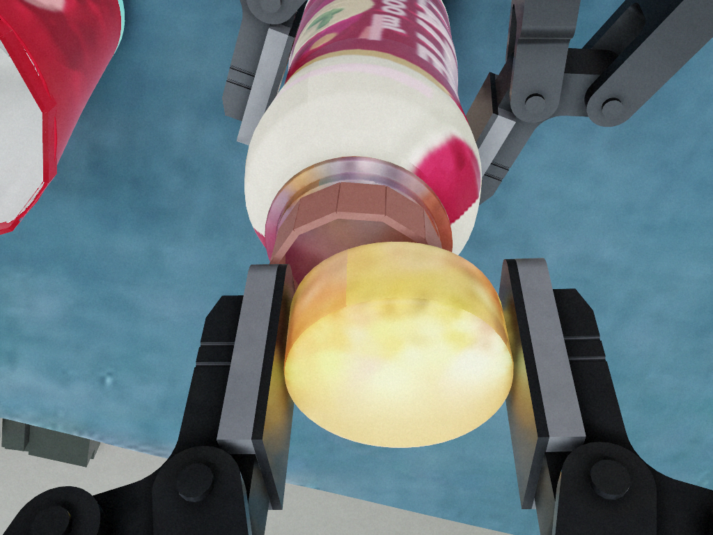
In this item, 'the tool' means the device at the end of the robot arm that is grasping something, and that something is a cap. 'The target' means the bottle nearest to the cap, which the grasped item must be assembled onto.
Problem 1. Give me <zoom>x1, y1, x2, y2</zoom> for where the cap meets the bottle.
<zoom>230, 50, 660, 480</zoom>
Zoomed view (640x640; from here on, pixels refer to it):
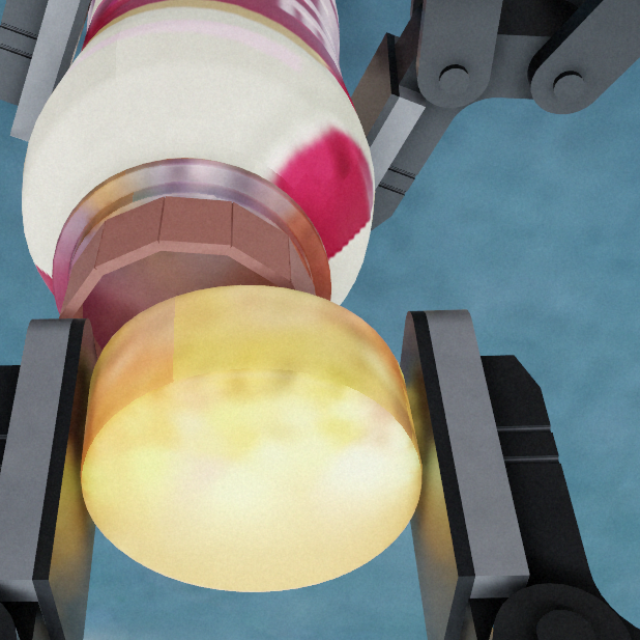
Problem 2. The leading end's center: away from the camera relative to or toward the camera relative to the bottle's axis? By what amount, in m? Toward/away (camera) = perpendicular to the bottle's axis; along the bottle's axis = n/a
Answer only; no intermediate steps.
away, 0.0031 m
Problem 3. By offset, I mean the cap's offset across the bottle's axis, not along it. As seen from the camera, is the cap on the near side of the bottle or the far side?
far
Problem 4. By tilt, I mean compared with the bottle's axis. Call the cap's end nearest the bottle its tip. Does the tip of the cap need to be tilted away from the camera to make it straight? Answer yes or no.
yes
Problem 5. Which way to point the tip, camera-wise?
Away from the camera.
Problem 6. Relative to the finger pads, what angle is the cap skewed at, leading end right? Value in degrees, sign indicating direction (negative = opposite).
-0.3
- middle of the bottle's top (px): (187, 355)
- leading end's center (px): (244, 398)
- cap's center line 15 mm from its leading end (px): (246, 489)
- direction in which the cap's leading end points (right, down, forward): [0.03, -0.64, 0.77]
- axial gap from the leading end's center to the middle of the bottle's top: 0.0045 m
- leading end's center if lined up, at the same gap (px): (185, 376)
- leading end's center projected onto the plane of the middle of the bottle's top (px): (244, 376)
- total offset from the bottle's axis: 0.0079 m
